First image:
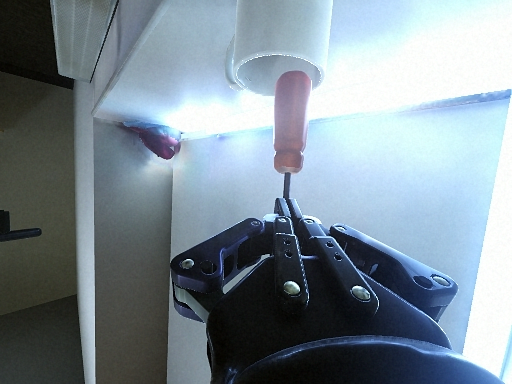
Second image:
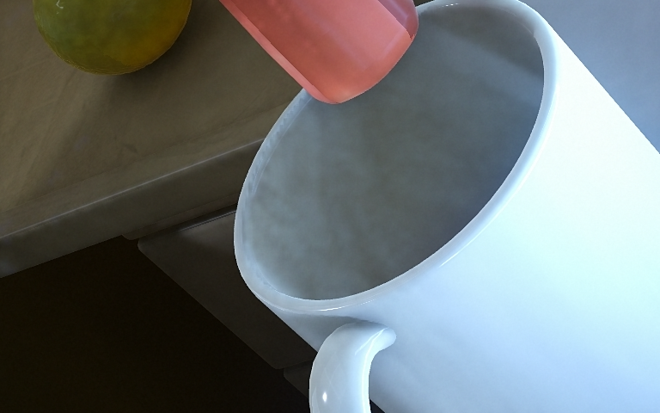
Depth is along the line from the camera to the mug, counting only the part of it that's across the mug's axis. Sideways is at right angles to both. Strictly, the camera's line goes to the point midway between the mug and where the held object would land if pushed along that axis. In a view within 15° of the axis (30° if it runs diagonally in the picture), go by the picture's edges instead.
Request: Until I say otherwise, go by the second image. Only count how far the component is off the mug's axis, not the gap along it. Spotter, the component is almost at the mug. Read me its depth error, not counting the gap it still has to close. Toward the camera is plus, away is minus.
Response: -19 mm
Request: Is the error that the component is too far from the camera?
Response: Yes
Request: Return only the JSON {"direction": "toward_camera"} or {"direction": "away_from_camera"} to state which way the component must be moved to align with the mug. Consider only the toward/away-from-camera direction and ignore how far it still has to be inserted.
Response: {"direction": "toward_camera"}
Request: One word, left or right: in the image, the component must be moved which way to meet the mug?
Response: left
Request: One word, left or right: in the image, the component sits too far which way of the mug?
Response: right
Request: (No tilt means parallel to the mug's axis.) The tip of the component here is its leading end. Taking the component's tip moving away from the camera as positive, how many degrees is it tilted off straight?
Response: -11°
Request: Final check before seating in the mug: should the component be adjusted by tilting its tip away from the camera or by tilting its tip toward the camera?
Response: It should be adjusted by tilting its tip 11° away from the camera.
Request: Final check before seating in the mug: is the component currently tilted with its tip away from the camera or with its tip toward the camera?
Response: It is tilted with its tip 11° toward the camera.
